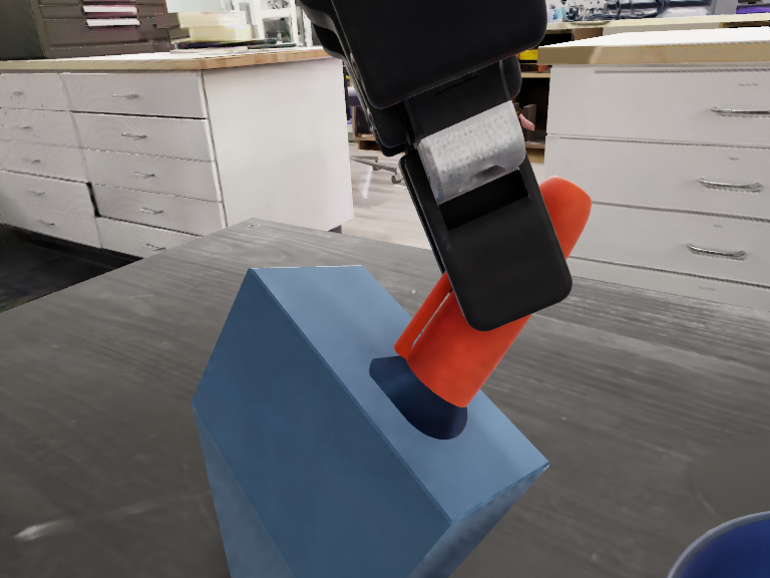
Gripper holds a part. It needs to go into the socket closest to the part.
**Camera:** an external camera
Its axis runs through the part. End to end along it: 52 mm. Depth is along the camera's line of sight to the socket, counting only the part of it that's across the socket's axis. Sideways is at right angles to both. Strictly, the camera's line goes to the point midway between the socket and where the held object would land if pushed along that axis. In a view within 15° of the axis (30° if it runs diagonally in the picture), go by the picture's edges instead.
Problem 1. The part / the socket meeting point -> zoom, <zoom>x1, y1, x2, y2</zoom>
<zoom>270, 110, 680, 520</zoom>
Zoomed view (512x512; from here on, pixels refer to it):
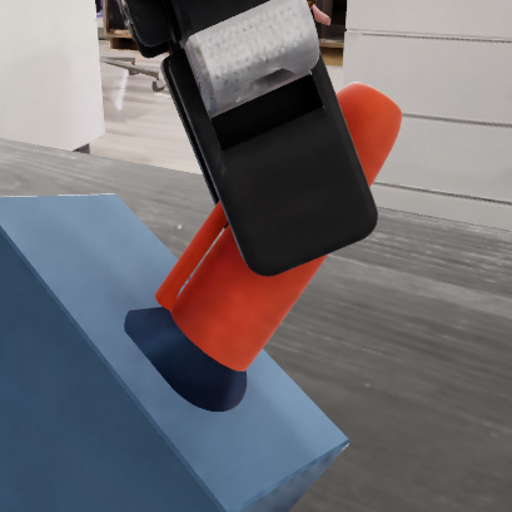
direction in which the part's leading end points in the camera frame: [-0.56, 0.82, 0.14]
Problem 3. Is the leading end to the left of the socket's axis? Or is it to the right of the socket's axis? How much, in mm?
0 mm
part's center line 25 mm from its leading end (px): (284, 221)
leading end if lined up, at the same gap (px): (203, 336)
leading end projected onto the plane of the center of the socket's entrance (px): (193, 350)
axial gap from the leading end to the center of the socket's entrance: 4 mm
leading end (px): (203, 335)
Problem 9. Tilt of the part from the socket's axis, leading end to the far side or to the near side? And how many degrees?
near side, 19.0 deg
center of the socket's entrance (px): (193, 352)
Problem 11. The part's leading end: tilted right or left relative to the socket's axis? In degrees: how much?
left, 1.2 deg
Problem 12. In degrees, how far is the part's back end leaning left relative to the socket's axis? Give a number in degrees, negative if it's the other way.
-1.2
